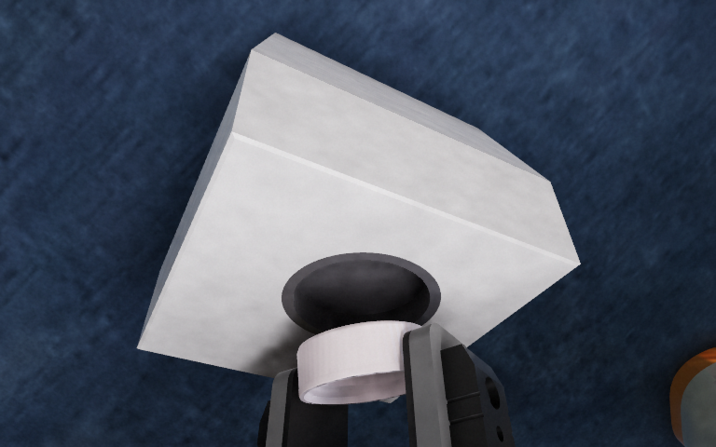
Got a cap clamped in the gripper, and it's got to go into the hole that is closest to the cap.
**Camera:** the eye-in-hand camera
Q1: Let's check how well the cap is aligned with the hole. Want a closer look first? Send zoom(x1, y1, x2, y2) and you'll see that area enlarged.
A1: zoom(230, 187, 490, 447)
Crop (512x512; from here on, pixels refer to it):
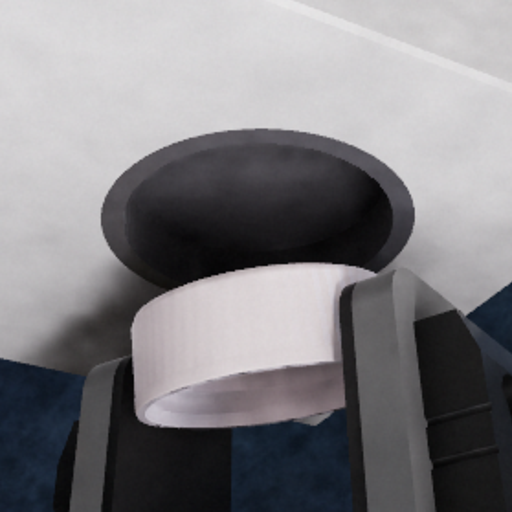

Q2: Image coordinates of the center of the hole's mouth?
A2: (257, 226)

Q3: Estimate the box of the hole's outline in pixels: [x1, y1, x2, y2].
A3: [122, 143, 392, 295]

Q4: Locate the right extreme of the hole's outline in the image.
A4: (392, 224)

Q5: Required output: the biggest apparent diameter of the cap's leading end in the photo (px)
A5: 260 px

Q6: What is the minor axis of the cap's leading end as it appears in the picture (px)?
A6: 73 px

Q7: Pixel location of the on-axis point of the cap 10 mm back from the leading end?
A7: (272, 386)

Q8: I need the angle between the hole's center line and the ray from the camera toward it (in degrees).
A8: 56.5 degrees

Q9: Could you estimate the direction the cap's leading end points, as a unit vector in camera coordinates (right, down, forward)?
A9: [-0.14, -0.87, 0.48]

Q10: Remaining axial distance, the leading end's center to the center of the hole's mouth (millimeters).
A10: 6.6 mm

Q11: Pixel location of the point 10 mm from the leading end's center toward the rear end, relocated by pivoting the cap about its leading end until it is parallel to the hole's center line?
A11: (261, 380)

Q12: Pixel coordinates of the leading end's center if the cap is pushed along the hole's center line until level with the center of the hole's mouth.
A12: (259, 257)

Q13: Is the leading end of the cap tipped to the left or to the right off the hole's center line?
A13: Left

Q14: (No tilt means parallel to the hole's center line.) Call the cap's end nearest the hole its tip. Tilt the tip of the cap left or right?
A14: Right

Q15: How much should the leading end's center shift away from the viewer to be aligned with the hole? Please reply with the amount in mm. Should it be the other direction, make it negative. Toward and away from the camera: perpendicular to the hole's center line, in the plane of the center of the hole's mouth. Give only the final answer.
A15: -7.0

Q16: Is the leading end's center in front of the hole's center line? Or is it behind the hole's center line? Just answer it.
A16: Behind

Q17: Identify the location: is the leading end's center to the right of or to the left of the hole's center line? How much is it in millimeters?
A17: Right, 0.1 mm

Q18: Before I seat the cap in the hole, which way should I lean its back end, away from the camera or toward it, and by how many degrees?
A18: Toward the camera, by 13.4 degrees.

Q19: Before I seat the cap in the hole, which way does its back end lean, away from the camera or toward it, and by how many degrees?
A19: Away from the camera, by 13.4 degrees.
